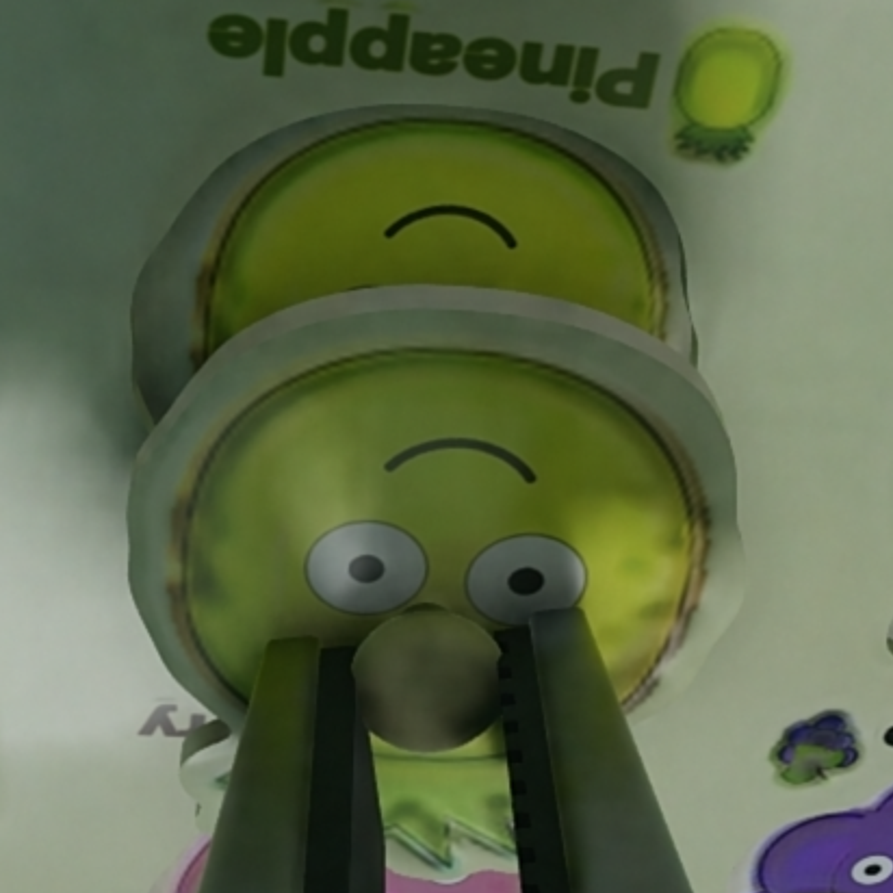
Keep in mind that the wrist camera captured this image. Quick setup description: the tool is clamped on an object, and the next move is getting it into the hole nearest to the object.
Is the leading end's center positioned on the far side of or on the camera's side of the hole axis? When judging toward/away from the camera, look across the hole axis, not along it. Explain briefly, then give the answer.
Leading end at (430, 610), hole at (405, 432)
Gap along the axis ≈ 23.1 mm
Pushed straight in, it lands at (410, 452)
Its miss has a component of 20.6 px away from the camera
Scale that way ≈ 8.79 px/mm
Offset = 20.6 / 8.79 = 2.3 mm
Final answer: far side
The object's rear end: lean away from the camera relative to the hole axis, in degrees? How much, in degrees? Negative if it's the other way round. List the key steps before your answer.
Leading end at (430, 610)
10 mm back along its center line: (435, 692)
If it were straight, that would be at (440, 689)
The difference has a component of 1.6 px away from the camera
At about 9.08 px/mm, that's 1.6 / 9.08 = 0.2 mm
Its rear end leans asin(0.2 / 10) = 1° that way, so its leading end points towards the camera
Final answer: 1
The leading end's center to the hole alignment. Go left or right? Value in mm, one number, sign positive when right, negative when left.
-0.2
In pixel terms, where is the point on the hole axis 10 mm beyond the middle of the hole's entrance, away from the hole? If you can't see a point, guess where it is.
(413, 496)
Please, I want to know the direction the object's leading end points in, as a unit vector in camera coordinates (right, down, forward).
[-0.01, -0.68, 0.73]
